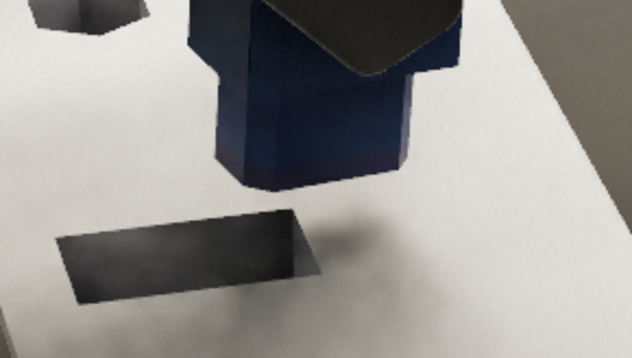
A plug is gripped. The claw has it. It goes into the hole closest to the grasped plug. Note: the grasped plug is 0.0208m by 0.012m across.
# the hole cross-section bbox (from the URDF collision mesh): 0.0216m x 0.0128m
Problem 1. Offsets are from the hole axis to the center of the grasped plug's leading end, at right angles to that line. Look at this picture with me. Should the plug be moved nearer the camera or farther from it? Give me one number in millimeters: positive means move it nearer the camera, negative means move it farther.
+5.0 mm

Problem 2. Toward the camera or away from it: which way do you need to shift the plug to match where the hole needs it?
Toward

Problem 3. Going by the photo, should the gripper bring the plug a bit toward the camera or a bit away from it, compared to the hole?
A bit toward the camera, 5.0 mm.

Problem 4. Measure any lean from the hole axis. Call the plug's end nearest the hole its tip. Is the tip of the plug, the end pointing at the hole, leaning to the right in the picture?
No

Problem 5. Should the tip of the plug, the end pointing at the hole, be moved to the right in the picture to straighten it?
Yes

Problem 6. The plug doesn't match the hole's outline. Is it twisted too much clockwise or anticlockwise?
anticlockwise

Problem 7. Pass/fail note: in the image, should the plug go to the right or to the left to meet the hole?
To the left

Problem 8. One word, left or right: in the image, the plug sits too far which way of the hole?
right
